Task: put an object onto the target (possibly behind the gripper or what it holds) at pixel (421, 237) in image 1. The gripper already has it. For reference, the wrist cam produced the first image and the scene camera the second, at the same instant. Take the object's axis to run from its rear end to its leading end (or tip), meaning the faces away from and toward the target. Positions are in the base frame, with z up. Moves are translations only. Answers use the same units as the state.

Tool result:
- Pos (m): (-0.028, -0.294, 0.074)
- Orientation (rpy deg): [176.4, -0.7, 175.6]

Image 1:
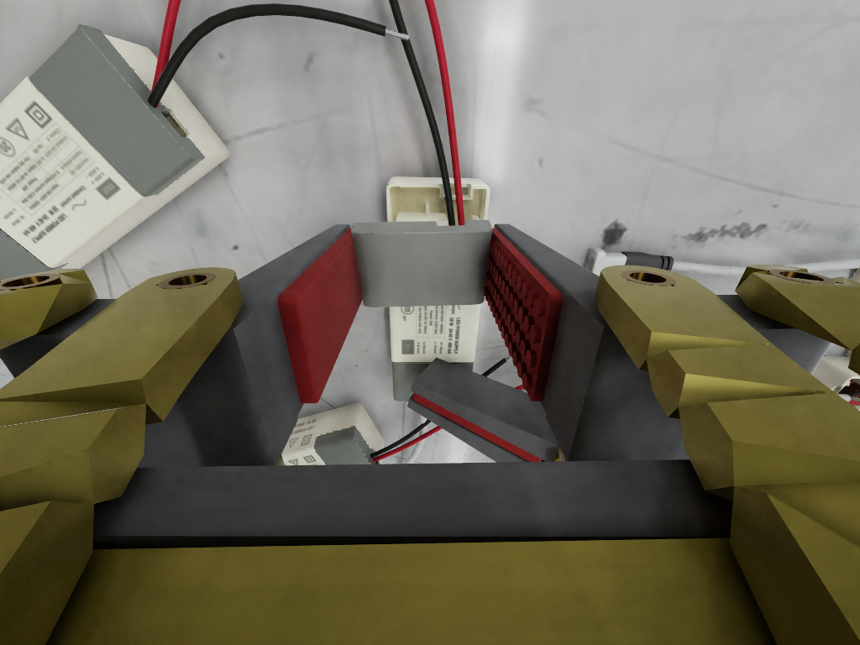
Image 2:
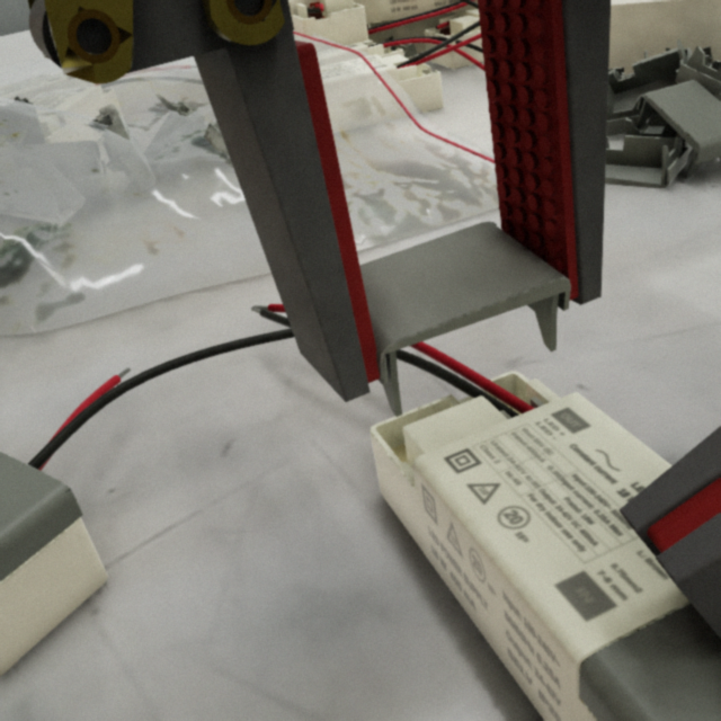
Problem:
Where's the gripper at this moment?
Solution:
(-0.028, -0.294, 0.074)
